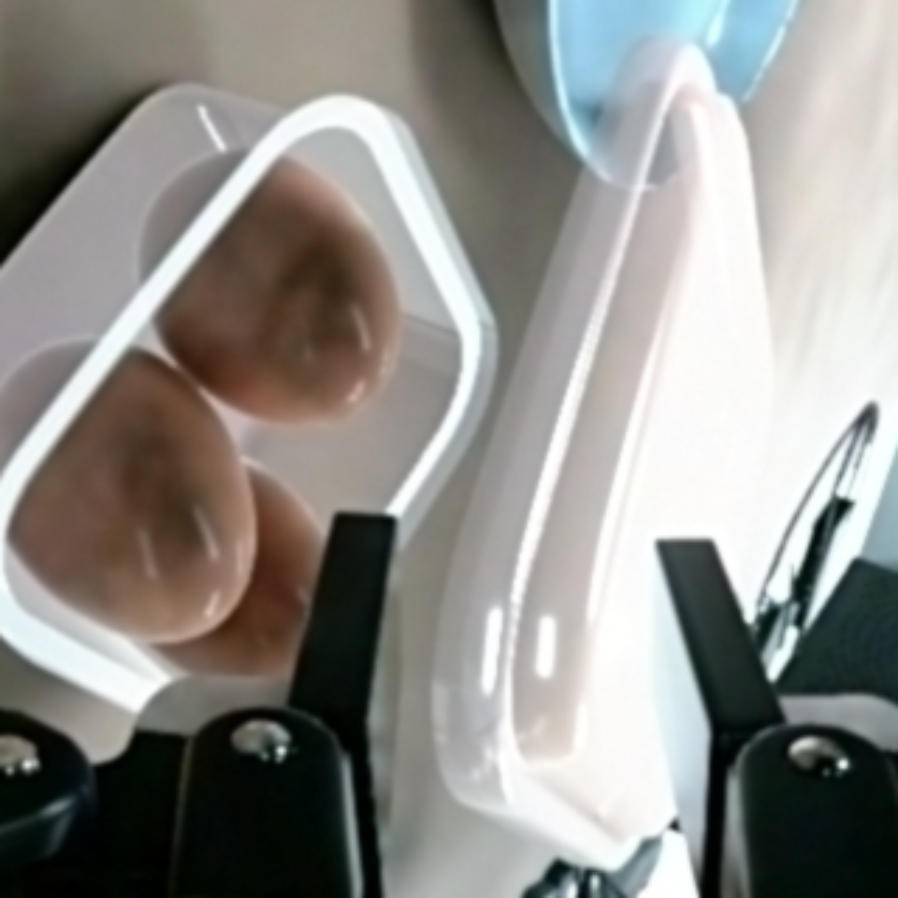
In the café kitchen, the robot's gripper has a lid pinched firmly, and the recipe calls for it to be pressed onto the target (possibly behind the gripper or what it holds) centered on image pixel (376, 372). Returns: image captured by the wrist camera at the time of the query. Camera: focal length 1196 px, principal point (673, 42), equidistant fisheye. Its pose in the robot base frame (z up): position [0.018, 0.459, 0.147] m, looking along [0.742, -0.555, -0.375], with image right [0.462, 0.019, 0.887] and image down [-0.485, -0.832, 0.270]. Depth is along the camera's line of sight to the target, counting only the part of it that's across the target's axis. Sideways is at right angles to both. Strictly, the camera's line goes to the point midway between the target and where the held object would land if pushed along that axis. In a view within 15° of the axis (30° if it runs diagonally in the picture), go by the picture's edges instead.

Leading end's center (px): (621, 490)
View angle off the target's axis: 61 degrees
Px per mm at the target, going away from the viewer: 3.2
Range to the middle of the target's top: 18.8 cm
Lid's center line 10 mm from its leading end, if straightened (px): (686, 518)
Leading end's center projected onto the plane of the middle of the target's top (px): (370, 369)
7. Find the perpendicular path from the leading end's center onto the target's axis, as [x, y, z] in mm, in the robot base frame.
[1.2, -1.7, 0.0]
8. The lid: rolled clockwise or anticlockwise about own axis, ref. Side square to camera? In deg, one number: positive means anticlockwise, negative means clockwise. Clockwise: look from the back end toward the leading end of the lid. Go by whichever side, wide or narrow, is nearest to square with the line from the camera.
-22
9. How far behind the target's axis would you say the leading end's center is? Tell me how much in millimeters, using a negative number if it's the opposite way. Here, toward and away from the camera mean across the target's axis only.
-2
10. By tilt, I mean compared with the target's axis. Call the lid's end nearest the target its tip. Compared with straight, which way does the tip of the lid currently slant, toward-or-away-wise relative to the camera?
Toward the camera
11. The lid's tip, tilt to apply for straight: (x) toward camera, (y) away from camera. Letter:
y
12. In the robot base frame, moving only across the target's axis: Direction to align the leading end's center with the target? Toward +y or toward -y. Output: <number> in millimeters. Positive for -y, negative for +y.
2
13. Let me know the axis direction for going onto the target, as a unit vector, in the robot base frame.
[0.00, 0.00, -1.00]
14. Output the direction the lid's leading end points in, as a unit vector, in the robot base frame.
[-0.24, -0.09, -0.97]
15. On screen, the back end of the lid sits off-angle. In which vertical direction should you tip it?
Down
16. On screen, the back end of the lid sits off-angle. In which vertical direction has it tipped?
Up
